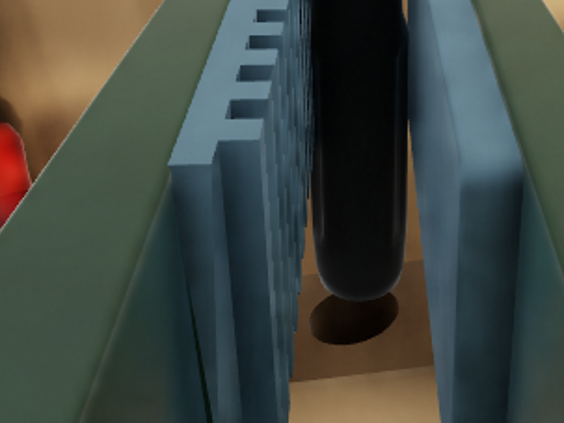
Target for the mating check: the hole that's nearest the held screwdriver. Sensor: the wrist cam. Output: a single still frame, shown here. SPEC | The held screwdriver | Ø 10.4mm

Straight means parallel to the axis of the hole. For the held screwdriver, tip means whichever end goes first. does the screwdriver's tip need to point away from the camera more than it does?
no
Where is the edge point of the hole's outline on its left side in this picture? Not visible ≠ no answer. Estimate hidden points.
(308, 325)
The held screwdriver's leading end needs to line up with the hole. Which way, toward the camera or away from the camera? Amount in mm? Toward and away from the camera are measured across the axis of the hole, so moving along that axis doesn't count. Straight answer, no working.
4.5 mm away
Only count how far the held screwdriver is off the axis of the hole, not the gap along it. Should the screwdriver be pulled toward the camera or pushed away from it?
pushed
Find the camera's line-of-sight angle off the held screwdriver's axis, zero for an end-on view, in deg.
48
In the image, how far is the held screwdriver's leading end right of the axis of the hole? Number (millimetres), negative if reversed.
1.6
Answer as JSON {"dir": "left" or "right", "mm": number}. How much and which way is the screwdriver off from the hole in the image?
{"dir": "right", "mm": 1.6}
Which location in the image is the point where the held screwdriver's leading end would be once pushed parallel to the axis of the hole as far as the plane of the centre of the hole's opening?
(371, 333)
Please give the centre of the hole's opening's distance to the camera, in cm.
10.7 cm
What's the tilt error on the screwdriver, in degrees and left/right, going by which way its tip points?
8° left
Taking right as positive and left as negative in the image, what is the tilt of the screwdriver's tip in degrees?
-8°
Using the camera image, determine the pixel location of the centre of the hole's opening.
(353, 314)
